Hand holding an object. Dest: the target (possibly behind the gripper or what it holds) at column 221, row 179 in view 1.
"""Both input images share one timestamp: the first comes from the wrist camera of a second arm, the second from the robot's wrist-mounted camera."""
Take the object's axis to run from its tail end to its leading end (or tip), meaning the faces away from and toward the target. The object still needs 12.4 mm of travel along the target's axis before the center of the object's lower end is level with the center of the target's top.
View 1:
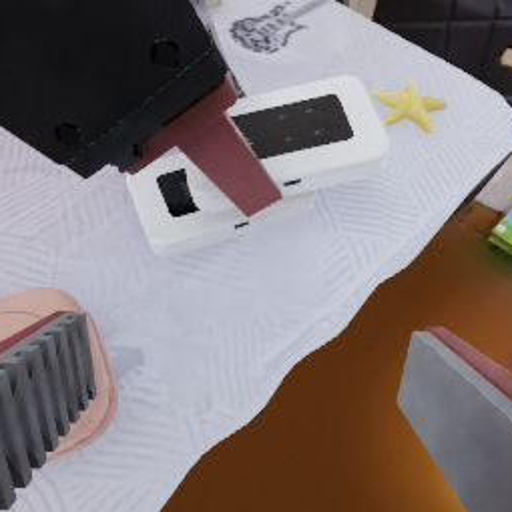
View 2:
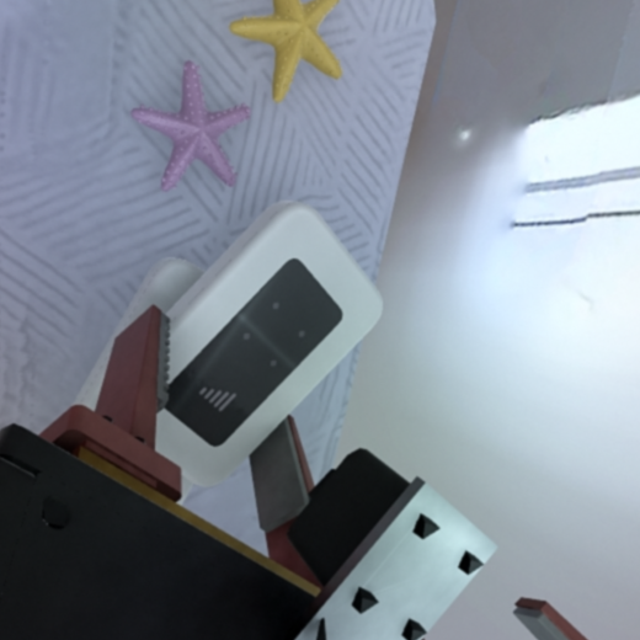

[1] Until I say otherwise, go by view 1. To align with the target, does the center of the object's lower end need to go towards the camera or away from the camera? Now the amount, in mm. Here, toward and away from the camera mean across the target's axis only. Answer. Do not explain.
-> towards, 6.1 mm
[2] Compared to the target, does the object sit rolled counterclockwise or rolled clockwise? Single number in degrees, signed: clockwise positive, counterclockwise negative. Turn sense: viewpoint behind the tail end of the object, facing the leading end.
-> +12
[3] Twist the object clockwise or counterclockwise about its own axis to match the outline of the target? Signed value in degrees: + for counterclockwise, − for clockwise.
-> +12
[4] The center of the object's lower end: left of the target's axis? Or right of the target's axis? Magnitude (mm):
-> right, 30.9 mm
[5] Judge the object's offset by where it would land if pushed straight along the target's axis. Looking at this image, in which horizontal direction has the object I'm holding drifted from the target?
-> To the right.
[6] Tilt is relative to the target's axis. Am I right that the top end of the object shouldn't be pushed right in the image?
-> No
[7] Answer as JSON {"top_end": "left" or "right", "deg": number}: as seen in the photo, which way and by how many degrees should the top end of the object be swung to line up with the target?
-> {"top_end": "right", "deg": 6}
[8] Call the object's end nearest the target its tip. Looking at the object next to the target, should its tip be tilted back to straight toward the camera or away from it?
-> Its tip should be tilted back toward the camera.
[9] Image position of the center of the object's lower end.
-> (279, 153)
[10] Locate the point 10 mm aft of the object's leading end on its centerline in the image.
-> (278, 137)
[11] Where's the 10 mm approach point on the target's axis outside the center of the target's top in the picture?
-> (219, 164)
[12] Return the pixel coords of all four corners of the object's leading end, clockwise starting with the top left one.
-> (183, 134), (353, 95), (388, 174), (197, 217)
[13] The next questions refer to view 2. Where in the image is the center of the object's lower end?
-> (238, 342)
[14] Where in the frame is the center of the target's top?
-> (171, 397)
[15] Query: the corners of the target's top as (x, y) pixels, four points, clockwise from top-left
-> (172, 250), (286, 324), (170, 528), (40, 481)
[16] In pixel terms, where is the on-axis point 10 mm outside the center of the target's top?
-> (179, 406)
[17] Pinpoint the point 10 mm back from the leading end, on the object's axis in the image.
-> (249, 352)
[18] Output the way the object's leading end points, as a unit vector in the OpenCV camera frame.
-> [-0.30, -0.30, 0.91]
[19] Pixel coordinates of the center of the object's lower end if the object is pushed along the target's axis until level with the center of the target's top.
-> (224, 335)
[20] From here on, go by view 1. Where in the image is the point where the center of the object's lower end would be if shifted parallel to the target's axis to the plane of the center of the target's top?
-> (277, 172)
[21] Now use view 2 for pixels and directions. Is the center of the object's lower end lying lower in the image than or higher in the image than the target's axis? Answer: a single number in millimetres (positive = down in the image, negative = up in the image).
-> -22.6
